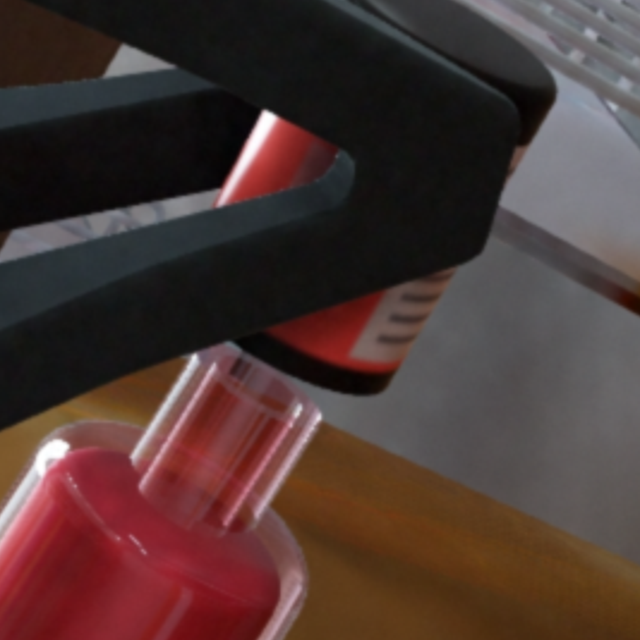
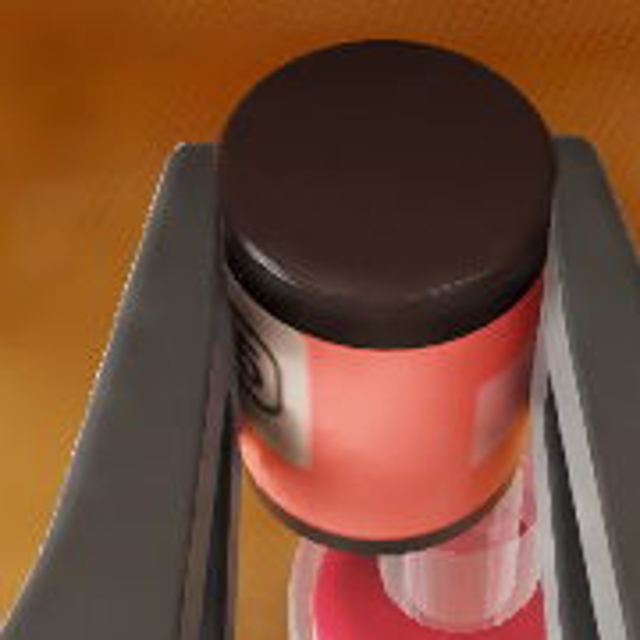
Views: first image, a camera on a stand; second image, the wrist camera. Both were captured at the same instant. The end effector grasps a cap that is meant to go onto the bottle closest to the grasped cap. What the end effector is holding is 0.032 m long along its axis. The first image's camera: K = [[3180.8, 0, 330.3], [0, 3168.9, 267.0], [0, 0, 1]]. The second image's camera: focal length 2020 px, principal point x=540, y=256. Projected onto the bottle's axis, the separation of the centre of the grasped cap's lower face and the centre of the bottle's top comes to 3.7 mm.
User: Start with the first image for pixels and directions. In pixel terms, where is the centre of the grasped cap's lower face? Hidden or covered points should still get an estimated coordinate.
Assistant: x=283, y=327

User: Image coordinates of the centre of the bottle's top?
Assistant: x=258, y=384

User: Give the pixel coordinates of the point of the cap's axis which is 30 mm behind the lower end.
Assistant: x=442, y=44

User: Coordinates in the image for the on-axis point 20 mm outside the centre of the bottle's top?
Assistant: x=375, y=198

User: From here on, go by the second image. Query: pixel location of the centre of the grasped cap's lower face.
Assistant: x=380, y=429

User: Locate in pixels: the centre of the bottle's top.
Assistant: x=463, y=480

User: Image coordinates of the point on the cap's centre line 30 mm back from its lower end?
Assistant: x=387, y=176

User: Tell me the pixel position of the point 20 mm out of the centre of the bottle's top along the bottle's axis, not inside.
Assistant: x=470, y=315

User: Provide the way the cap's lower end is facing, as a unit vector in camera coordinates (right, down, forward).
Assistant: [-0.08, 0.61, 0.79]

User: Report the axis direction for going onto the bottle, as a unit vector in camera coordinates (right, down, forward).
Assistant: [-0.05, 0.65, 0.75]

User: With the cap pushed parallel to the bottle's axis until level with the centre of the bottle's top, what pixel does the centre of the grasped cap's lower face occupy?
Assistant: x=381, y=458

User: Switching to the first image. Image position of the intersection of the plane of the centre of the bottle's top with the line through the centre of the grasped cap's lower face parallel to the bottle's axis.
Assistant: x=262, y=361

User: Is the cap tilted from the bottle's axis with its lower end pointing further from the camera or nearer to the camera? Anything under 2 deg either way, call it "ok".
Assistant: Further

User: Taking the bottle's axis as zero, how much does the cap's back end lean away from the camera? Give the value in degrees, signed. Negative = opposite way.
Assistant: -3

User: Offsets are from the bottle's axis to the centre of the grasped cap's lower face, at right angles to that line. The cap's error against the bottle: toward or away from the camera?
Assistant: Away

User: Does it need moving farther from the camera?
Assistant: No.

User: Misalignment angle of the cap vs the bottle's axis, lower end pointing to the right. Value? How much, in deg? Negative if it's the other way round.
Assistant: 3

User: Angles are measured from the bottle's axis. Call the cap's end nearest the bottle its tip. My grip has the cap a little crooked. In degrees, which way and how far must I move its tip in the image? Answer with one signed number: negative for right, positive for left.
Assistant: 3°
